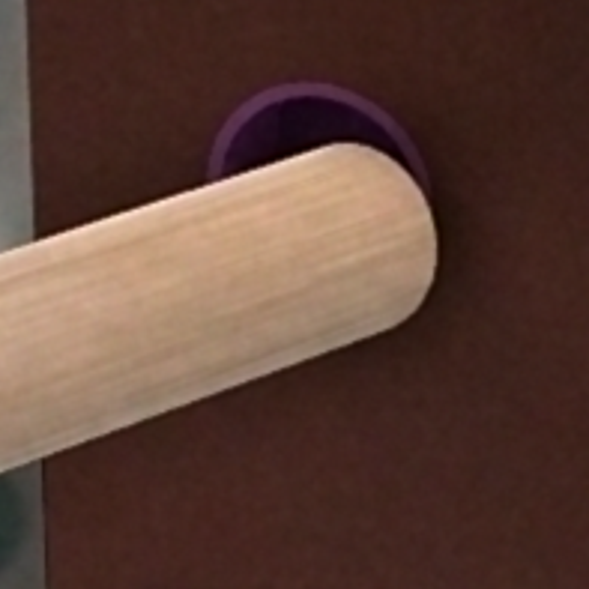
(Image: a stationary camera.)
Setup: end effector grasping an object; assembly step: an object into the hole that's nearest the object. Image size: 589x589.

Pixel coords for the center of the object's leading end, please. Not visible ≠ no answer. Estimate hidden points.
(360, 236)

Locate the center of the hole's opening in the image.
(319, 196)

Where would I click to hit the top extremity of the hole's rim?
(320, 96)

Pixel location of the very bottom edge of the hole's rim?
(317, 295)

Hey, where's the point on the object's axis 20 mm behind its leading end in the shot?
(233, 281)

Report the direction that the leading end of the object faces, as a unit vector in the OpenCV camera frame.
[0.58, -0.20, 0.79]

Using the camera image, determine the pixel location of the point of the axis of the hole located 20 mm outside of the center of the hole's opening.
(241, 270)

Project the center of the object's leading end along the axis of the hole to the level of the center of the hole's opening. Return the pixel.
(376, 221)

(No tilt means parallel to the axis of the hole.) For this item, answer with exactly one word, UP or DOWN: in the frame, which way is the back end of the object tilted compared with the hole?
UP

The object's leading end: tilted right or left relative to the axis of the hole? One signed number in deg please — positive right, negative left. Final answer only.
14

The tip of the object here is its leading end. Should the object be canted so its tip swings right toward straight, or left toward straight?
Left

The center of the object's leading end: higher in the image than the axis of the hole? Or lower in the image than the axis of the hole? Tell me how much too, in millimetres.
Lower, 1.6 mm

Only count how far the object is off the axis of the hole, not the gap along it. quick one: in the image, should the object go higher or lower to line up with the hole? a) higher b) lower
a

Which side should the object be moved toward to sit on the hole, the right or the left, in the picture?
left
